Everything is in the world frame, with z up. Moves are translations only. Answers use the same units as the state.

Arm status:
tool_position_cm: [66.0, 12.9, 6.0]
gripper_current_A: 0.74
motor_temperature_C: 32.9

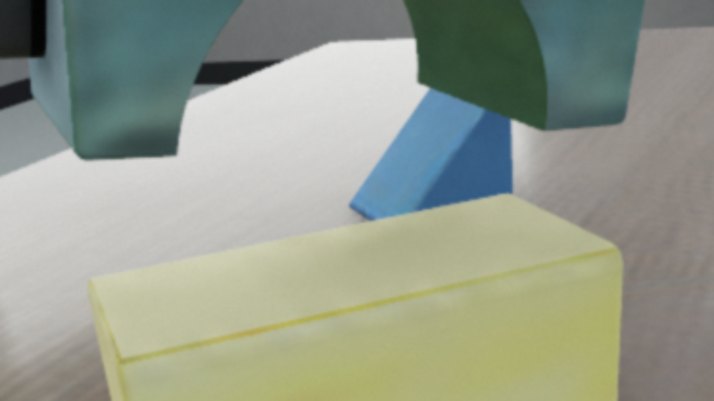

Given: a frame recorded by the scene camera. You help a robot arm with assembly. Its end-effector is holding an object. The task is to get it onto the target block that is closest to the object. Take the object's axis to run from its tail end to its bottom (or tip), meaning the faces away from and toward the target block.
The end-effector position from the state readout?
[66.0, 12.9, 6.0]
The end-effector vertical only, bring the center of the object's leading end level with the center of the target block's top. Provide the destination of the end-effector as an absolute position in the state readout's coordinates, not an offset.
[66.0, 12.9, 4.2]
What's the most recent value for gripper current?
0.74 A
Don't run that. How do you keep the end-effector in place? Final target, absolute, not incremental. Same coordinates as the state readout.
[66.0, 12.9, 6.0]
